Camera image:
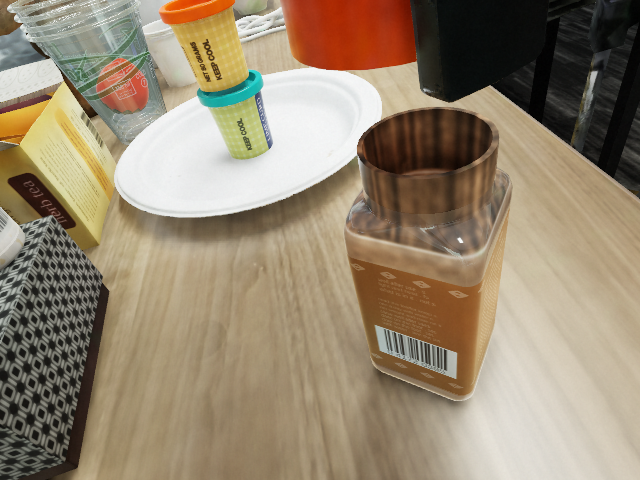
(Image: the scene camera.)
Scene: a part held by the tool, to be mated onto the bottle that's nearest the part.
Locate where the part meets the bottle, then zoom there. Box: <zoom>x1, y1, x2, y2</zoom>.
<zoom>240, 0, 560, 320</zoom>
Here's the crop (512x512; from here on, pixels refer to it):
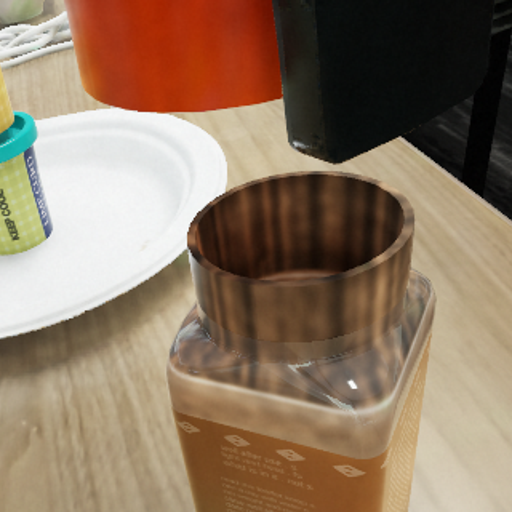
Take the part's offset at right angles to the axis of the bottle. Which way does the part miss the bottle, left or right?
left
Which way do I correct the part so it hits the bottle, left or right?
right
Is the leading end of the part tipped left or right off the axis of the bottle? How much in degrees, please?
0 degrees
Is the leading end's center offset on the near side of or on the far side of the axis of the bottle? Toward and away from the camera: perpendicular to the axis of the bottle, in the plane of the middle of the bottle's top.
Near side
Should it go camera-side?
No.
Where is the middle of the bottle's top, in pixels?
(295, 222)
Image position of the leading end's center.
(240, 45)
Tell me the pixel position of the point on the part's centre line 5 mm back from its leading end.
(236, 4)
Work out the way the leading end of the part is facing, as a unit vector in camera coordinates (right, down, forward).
[0.20, 0.72, 0.66]
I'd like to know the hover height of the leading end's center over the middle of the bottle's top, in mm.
30
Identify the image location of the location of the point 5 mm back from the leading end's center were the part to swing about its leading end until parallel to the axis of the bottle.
(237, 4)
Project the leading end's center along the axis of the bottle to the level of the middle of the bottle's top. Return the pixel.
(255, 239)
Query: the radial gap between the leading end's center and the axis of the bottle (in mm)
8
